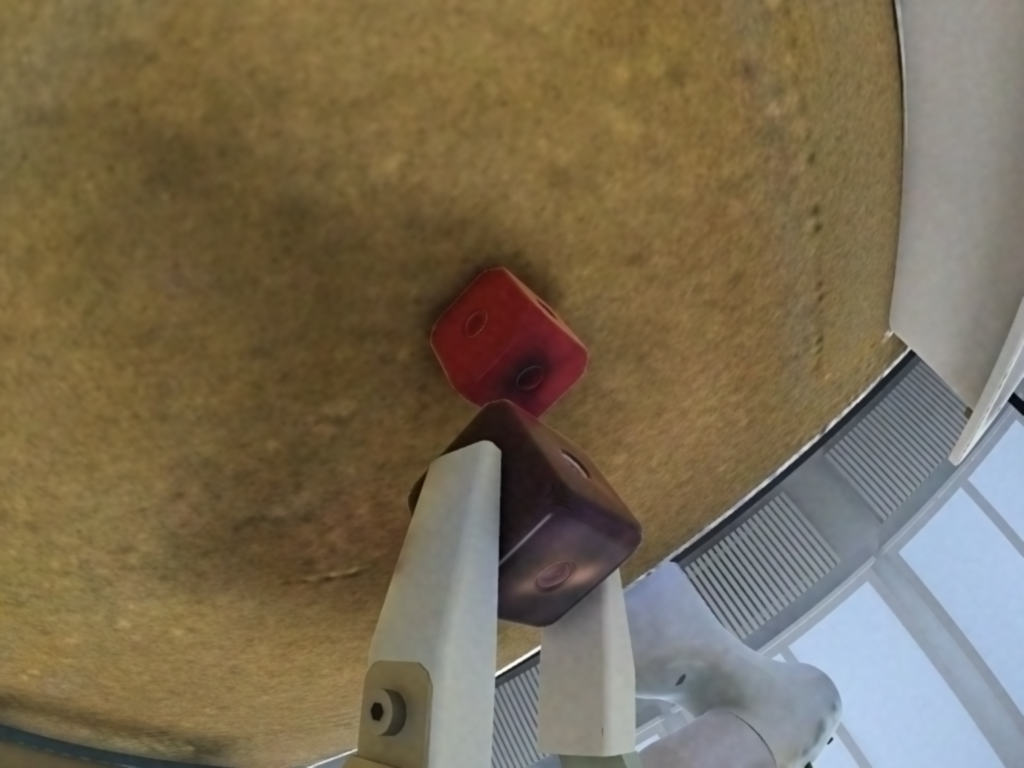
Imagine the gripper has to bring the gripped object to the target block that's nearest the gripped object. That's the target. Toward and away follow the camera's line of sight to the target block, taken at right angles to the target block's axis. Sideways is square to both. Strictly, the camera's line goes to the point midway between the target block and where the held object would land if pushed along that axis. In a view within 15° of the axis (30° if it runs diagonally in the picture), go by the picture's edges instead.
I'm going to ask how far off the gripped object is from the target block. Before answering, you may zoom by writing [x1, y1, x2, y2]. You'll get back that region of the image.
[250, 290, 650, 690]
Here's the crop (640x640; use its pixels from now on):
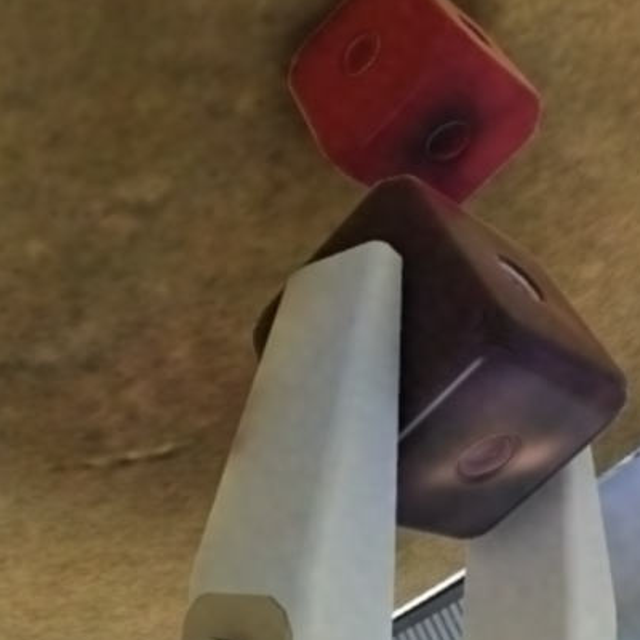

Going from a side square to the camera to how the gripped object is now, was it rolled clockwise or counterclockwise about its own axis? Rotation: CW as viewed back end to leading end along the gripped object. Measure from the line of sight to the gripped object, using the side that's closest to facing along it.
counterclockwise

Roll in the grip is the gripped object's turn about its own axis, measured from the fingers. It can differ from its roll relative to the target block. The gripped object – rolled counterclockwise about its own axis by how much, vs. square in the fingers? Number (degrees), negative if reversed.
+1

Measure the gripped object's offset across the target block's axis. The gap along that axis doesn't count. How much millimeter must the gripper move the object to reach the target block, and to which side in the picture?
21 mm to the right

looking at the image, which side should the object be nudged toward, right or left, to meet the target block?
right

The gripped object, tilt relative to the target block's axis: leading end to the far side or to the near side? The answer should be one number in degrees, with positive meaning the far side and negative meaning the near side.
+8

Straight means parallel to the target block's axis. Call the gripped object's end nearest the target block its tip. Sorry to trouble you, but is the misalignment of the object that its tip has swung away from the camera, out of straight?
Yes

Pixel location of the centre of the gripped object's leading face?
(392, 287)

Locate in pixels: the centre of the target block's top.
(450, 143)

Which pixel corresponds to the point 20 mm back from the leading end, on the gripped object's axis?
(441, 376)

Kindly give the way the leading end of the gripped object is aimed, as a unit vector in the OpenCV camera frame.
[-0.37, -0.52, 0.77]

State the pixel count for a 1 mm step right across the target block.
5.6

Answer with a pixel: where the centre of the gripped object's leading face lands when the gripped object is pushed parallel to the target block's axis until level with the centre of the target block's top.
(341, 190)
